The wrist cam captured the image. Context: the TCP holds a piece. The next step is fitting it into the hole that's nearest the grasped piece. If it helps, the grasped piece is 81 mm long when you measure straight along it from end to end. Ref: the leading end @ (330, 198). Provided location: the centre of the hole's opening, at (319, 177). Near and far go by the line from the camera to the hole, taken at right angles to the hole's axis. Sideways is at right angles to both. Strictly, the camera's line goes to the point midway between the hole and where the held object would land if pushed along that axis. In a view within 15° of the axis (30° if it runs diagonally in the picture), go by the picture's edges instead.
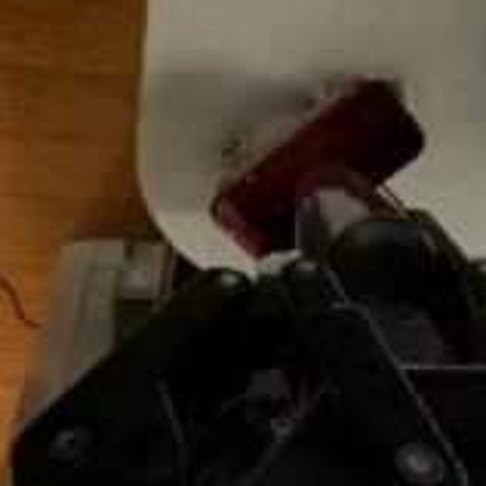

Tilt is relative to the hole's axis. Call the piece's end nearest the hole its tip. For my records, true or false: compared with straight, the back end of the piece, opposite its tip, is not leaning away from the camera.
True
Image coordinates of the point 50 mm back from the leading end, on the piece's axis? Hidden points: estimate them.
(356, 234)
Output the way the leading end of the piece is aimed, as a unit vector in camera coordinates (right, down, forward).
[-0.06, -0.09, 0.99]
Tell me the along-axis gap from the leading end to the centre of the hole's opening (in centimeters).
1.80 cm
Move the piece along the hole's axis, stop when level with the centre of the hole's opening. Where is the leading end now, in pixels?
(319, 177)
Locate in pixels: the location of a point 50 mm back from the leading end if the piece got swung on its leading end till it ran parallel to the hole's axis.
(371, 278)
